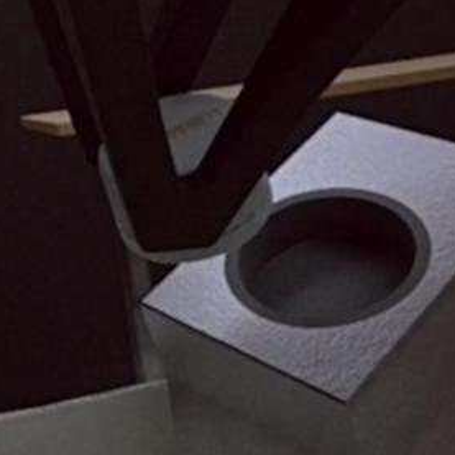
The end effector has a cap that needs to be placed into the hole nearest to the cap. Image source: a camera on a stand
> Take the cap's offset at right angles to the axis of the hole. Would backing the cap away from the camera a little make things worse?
No

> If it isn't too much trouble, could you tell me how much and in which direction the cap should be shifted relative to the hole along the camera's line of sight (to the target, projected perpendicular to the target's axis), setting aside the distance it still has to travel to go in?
4.0 mm away from the camera

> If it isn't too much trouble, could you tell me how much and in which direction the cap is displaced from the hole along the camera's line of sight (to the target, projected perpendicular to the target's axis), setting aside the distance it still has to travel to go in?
4.0 mm toward the camera

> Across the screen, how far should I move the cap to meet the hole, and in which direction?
22.5 mm to the right

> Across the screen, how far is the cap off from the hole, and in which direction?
22.5 mm to the left
